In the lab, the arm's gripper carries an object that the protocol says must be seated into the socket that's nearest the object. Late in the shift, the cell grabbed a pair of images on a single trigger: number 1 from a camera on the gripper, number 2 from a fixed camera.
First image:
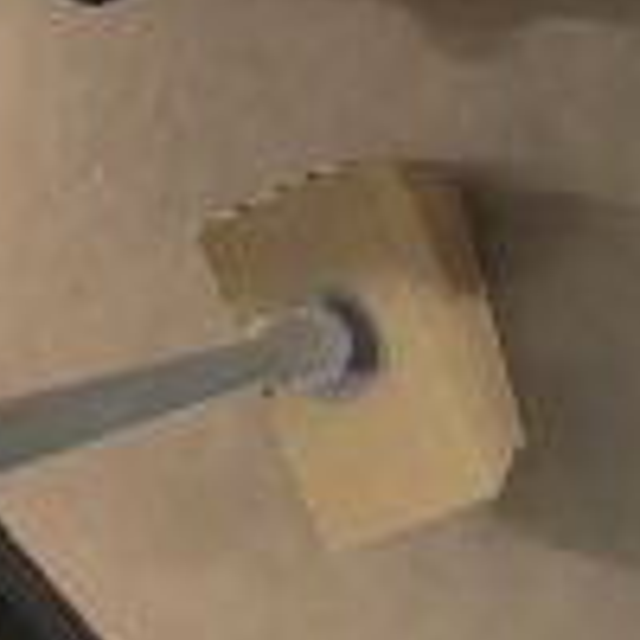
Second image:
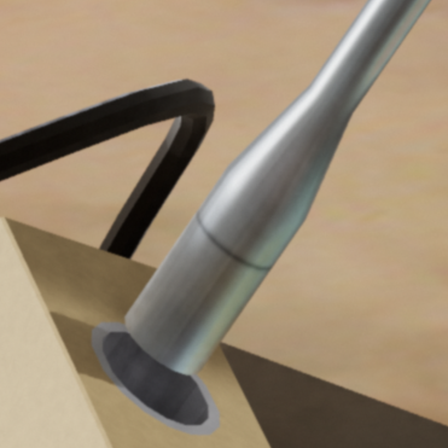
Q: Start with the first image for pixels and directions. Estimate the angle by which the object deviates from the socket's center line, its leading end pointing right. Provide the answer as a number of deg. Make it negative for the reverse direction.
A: 2
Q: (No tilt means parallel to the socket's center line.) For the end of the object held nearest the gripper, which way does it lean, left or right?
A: left
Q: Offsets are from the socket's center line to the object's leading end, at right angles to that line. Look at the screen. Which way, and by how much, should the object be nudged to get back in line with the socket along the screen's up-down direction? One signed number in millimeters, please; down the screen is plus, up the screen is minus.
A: +1.2 mm
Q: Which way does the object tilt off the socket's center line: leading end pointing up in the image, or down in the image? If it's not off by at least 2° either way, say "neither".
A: down
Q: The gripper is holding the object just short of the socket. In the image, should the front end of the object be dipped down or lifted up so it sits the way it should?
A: up
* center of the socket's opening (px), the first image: [332, 345]
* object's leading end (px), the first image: [318, 342]
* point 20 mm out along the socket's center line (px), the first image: [313, 357]
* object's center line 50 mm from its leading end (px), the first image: [252, 354]
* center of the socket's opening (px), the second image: [155, 378]
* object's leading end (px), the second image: [162, 344]
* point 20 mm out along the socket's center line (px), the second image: [227, 281]
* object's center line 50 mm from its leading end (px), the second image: [335, 83]
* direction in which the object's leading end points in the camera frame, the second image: [-0.50, 0.79, 0.37]
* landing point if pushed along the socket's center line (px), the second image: [144, 368]
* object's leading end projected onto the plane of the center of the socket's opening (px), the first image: [322, 339]
